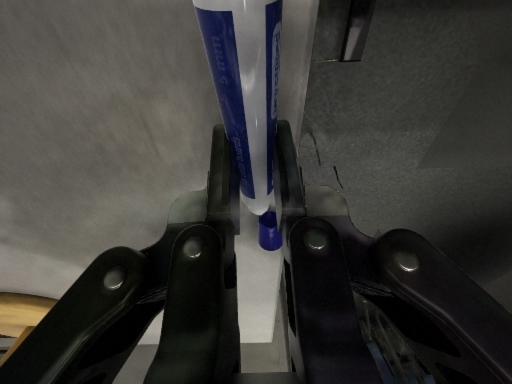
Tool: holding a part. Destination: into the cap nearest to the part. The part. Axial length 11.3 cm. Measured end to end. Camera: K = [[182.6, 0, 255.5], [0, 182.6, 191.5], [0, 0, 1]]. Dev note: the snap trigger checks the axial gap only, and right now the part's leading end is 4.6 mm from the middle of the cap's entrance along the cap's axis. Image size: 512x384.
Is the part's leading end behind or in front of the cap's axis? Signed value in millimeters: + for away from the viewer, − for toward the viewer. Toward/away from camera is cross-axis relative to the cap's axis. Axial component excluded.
0
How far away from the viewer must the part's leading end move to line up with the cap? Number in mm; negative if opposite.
0
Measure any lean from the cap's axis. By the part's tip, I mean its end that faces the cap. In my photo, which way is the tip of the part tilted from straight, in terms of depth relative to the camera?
Away from the camera
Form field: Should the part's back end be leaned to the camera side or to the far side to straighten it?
The back end should be leaned 18° to the far side.
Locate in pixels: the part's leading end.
(259, 215)
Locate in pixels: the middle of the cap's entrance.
(270, 219)
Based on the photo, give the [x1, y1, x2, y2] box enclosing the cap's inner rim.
[260, 211, 280, 227]
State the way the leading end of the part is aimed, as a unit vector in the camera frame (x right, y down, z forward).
[0.06, 0.54, 0.84]
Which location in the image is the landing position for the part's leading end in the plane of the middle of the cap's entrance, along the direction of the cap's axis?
(260, 219)
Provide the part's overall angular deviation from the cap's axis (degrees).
18 degrees
